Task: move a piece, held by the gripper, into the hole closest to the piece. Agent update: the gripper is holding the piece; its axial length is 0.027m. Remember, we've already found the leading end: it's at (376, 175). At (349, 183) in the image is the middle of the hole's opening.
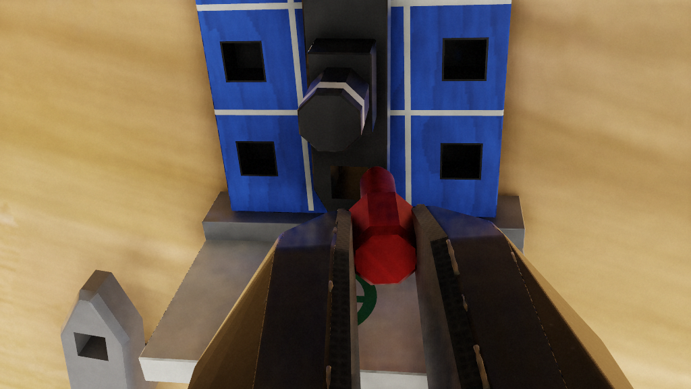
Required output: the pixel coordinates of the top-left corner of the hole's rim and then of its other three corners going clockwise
(330, 165), (368, 167), (368, 200), (331, 198)
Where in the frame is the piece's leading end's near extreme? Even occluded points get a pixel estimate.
(379, 163)
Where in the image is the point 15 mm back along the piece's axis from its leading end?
(381, 217)
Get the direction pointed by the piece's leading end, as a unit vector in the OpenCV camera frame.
[-0.01, -0.50, 0.87]
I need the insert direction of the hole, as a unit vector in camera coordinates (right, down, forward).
[0.14, -0.51, 0.85]
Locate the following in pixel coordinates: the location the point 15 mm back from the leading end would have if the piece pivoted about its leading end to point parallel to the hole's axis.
(367, 218)
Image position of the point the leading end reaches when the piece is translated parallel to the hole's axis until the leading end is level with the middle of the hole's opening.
(379, 161)
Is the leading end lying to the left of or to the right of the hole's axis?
Right
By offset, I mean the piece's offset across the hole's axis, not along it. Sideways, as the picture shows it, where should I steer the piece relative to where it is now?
Further left
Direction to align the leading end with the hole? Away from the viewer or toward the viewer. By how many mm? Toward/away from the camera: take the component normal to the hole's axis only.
6 mm away
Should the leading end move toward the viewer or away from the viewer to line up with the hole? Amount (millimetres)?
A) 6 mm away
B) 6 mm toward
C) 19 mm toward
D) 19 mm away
A
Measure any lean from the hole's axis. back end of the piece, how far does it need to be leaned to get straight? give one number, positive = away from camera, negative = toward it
+3°
